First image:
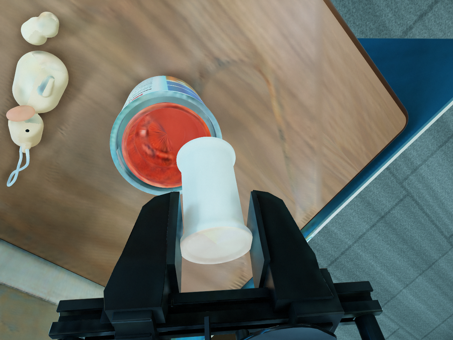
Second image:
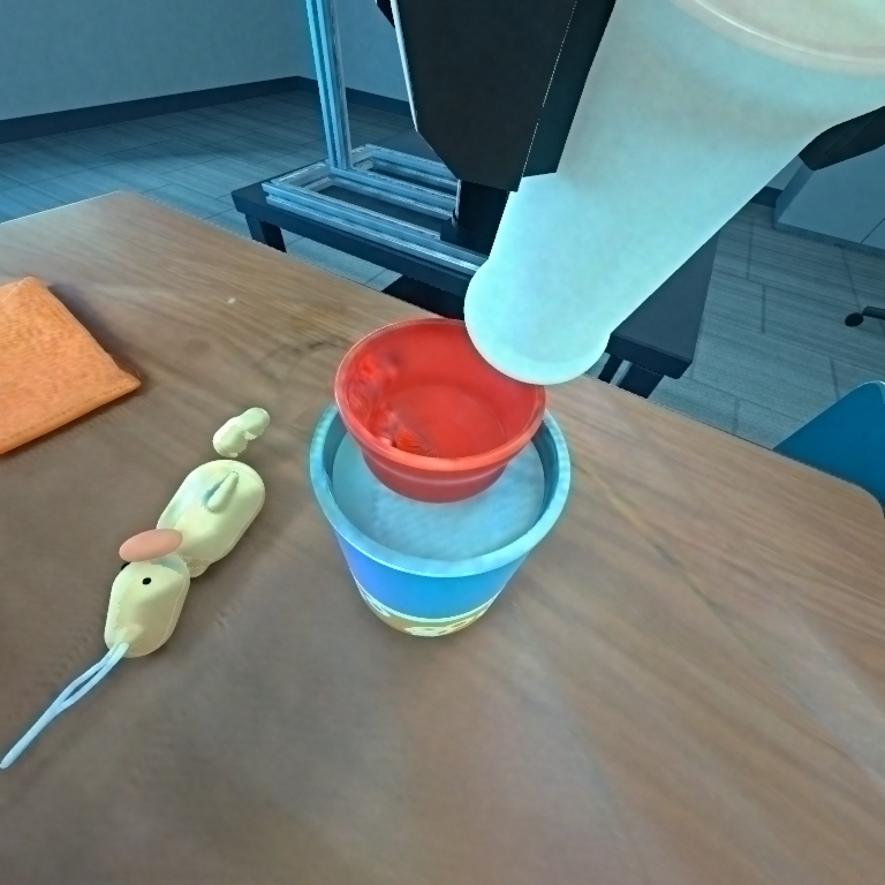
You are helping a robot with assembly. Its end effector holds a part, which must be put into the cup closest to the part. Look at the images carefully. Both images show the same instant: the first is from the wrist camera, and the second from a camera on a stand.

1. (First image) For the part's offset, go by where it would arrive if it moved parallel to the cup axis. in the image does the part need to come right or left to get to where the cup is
left
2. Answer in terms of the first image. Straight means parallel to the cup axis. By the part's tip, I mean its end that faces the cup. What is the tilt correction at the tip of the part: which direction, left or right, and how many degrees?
Left, 7°
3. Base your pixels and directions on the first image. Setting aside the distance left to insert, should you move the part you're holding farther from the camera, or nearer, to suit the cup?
Nearer
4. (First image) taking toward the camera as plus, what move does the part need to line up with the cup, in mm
+4.3 mm
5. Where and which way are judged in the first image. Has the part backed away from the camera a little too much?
Yes
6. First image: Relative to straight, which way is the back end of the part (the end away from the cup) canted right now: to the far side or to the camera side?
Far side
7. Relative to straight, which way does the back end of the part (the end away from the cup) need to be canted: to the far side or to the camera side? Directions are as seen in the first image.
Camera side
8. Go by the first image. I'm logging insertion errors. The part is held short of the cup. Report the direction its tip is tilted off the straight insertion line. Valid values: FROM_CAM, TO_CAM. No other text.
TO_CAM
